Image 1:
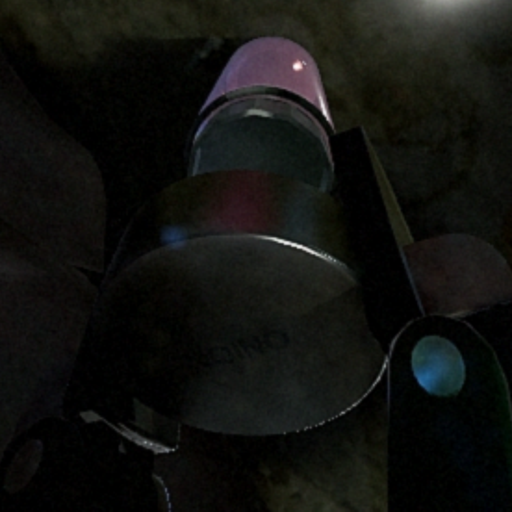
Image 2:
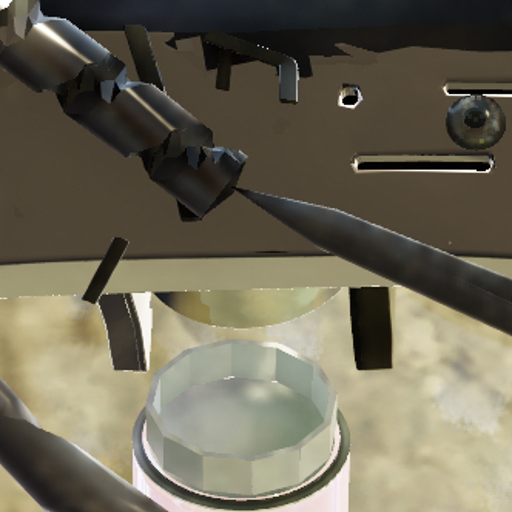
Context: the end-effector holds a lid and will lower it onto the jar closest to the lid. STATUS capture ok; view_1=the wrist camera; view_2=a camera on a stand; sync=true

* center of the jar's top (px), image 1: (259, 180)
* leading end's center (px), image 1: (246, 272)
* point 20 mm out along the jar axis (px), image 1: (252, 227)
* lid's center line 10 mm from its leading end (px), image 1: (240, 330)
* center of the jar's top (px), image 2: (241, 398)
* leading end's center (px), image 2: (249, 243)
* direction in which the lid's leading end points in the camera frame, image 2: [0.07, 0.61, 0.79]
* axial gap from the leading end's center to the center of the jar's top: 3.66 cm
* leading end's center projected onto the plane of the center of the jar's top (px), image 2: (248, 392)
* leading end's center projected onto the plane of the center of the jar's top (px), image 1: (259, 171)

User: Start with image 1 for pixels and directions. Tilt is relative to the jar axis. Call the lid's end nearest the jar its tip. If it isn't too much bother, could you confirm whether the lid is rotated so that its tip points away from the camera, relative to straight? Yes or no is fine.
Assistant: No

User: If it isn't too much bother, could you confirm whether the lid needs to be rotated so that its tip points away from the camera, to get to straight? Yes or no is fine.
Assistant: Yes

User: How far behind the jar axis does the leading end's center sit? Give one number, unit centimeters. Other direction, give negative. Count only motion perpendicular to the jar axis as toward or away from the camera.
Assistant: -0.24

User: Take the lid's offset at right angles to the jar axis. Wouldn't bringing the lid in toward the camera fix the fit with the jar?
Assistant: No
